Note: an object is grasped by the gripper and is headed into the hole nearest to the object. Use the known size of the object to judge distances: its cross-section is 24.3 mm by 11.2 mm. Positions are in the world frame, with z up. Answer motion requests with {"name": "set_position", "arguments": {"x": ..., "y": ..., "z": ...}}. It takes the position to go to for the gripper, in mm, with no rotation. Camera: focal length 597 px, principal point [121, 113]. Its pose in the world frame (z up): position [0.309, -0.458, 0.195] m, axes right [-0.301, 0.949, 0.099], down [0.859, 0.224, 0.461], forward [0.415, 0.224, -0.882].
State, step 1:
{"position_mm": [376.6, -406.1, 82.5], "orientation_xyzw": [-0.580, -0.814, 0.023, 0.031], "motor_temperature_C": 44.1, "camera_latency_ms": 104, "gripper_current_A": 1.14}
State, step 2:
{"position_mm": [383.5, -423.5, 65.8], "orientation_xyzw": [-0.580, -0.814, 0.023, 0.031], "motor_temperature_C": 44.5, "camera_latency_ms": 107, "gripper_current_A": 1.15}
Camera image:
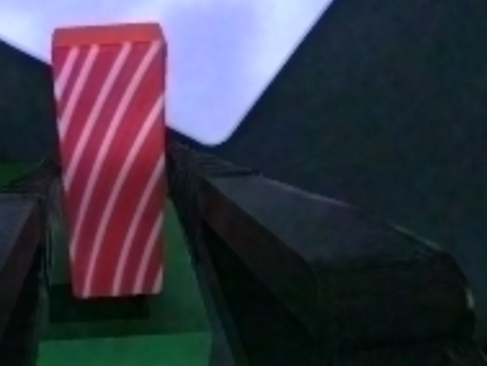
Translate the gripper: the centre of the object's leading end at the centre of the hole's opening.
{"name": "set_position", "arguments": {"x": 388.7, "y": -427.7, "z": 68.8}}

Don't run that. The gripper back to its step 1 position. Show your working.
Now at [383.5, -423.5, 65.8]
Move by [-6.9, 17.4, 16.7]
x: 383.5 - 6.9 = 376.6
y: -423.5 + 17.4 = -406.1
z: 65.8 + 16.7 = 82.5
=> {"name": "set_position", "arguments": {"x": 376.6, "y": -406.1, "z": 82.5}}
